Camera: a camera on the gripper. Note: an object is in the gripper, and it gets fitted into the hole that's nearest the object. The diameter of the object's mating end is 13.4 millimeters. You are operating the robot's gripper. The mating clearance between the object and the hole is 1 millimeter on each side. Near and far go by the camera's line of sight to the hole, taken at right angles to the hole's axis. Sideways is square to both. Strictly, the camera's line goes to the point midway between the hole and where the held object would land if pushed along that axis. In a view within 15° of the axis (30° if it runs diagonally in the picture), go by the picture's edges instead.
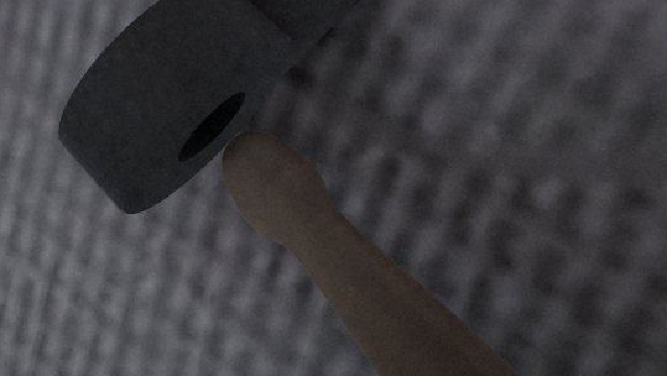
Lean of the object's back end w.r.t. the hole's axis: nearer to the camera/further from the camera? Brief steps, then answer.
If it were straight, the object would be seen about 79° from end-on
It's seen about 76° from end-on
Its back end leans 79 - 76 = 3° nearer to the camera, so its leading end points further from the camera
=> nearer

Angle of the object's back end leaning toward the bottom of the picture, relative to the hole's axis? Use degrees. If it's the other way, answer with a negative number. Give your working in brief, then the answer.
Leading end at (233, 140)
30 mm back along its center line: (368, 291)
If it were straight, that would be at (376, 281)
The difference has a component of 12.1 px toward the bottom of the picture
At about 6.89 px/mm, that's 12.1 / 6.89 = 1.8 mm
Its back end leans asin(1.8 / 30) = 3° that way, so its leading end points toward the top of the picture
=> 3

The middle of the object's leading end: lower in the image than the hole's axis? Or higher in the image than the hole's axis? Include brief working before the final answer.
Leading end at (233, 140), hole at (212, 127)
Gap along the axis ≈ 4.1 mm
Pushed straight in, it lands at (216, 123)
Its miss has a component of 5.2 px toward the top of the picture
Scale that way ≈ 6.14 px/mm
Offset = 5.2 / 6.14 = 0.8 mm
=> higher

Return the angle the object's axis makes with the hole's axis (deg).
4°
